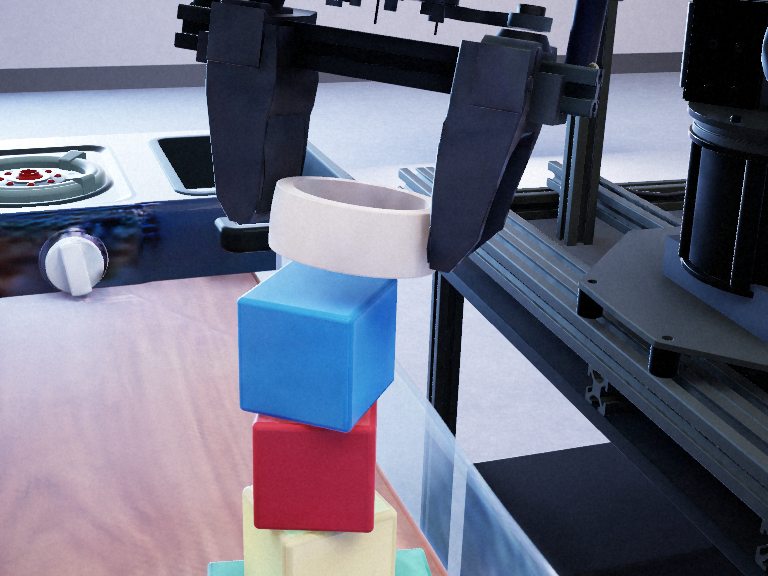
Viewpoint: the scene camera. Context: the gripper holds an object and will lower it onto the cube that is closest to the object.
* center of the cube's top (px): (319, 285)
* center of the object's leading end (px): (352, 256)
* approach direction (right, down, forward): [-0.03, 0.93, 0.36]
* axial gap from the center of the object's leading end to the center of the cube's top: 6.7 mm
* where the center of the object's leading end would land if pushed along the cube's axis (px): (352, 282)
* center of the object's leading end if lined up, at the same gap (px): (320, 258)
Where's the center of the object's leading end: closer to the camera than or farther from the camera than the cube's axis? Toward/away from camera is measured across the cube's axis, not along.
farther
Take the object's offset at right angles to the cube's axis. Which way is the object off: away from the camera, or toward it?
away
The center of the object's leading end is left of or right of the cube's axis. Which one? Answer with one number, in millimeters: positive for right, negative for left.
7.6
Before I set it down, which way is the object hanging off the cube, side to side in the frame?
Right
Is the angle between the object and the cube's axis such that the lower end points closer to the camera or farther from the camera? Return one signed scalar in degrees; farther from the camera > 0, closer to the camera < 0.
-7
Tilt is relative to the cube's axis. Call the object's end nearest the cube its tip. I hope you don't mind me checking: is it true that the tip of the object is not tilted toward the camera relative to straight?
No
